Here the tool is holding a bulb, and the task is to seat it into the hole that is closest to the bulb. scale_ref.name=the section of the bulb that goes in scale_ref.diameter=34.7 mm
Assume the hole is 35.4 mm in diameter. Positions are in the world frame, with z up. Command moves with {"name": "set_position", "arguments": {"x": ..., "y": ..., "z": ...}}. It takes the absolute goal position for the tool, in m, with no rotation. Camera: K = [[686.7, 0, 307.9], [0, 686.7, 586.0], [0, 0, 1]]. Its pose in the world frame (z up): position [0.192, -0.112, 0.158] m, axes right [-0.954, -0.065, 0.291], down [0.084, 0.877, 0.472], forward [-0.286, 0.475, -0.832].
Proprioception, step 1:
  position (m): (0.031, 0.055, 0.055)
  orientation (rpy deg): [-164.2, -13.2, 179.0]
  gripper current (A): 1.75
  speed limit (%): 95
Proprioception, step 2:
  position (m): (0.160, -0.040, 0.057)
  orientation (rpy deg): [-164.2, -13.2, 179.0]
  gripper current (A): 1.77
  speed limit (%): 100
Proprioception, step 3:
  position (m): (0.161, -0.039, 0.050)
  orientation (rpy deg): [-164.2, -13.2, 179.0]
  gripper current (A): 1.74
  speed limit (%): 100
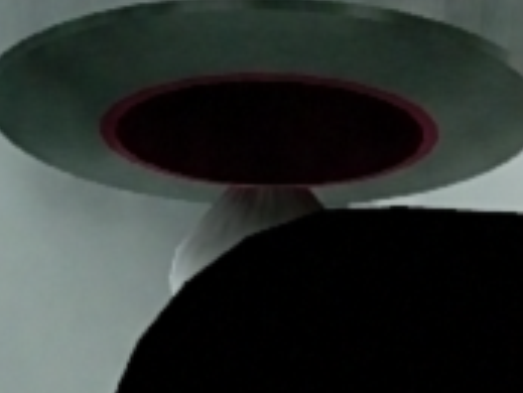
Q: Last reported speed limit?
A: 100%
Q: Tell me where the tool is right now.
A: (0.161, -0.039, 0.050)
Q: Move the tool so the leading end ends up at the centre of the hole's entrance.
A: {"name": "set_position", "arguments": {"x": 0.162, "y": -0.043, "z": 0.053}}
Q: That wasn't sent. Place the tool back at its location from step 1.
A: {"name": "set_position", "arguments": {"x": 0.031, "y": 0.055, "z": 0.055}}
